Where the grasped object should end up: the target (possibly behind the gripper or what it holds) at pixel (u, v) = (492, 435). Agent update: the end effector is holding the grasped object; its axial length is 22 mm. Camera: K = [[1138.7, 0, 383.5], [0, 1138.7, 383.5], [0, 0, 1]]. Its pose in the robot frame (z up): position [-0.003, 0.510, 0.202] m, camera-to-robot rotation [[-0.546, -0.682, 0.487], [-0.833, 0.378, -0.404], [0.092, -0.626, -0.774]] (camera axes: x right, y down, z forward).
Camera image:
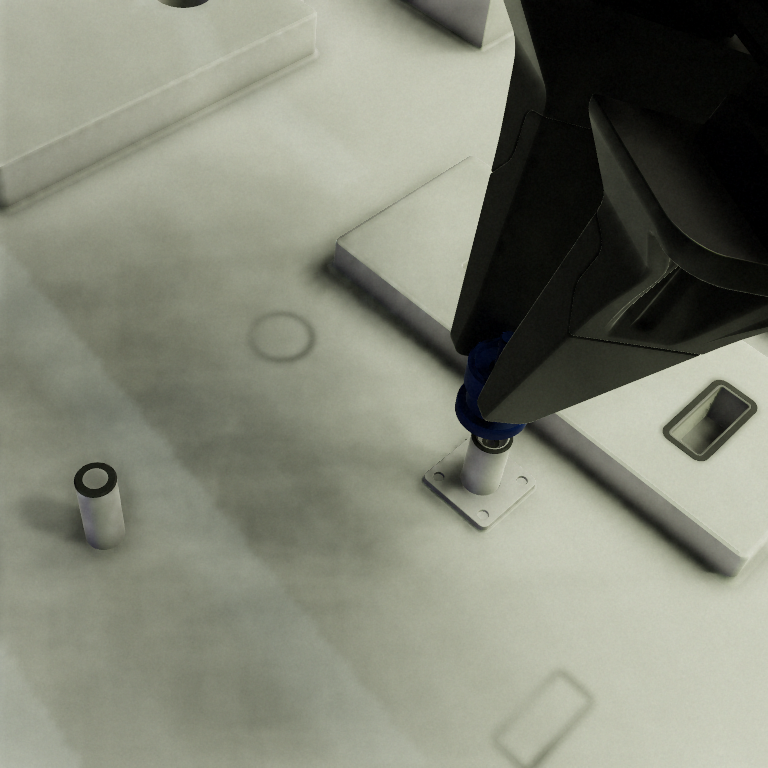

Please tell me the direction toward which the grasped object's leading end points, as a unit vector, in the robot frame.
[-0.01, 0.00, -1.00]
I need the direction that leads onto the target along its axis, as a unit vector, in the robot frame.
[0.00, 0.00, -1.00]
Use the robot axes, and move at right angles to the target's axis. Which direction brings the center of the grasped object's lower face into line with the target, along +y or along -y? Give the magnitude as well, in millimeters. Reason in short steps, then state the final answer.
Move right ≈ 1.5 mm, along [-0.75, -0.66, 0.00]
Move farther from the camera ≈ -0.7 mm, along [0.66, -0.75, 0.00]
y: 1.5 × -0.66 + -0.7 × -0.75 = -0.5 mm
Answer: -y, 0.5 mm
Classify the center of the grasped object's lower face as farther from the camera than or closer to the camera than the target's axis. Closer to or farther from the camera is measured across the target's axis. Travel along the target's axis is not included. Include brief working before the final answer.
Leading end at [491, 411], target at [492, 435]
Gap along the axis ≈ 6.1 mm
Pushed straight on, it lands at [486, 430]
Its miss has a component of 2.7 px farther from the camera
Scale that way ≈ 3.99 px/mm
Offset = 2.7 / 3.99 = 0.7 mm
Answer: farther
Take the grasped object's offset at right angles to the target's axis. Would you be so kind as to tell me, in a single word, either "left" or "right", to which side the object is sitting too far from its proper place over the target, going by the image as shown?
left
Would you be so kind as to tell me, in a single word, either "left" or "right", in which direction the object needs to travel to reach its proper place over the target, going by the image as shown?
right
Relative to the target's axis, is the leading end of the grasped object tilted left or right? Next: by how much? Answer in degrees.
right, 1°
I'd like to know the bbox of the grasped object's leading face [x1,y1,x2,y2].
[454, 383, 527, 441]
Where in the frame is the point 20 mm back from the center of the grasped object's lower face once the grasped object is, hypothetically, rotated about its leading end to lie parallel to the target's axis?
[509, 344]
